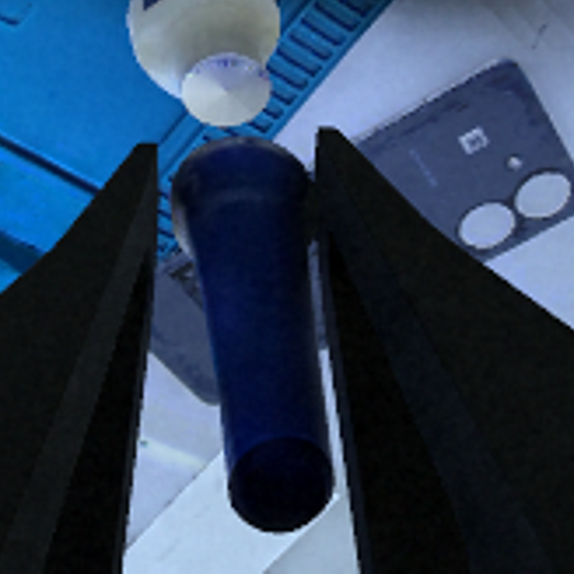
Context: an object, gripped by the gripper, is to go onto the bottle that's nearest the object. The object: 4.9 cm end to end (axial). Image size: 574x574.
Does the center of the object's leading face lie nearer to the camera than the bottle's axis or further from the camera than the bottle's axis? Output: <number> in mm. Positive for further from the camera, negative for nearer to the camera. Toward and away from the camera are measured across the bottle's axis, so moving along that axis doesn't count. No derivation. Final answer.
0
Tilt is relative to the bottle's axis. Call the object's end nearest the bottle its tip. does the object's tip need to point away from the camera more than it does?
no
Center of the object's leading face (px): [241, 195]
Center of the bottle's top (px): [226, 91]
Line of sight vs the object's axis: 31.7 degrees
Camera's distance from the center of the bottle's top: 14.1 cm
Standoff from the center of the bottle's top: 29 mm
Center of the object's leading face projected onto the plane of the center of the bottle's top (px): [225, 92]
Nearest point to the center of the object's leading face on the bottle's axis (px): [242, 195]
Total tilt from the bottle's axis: 9.6 degrees
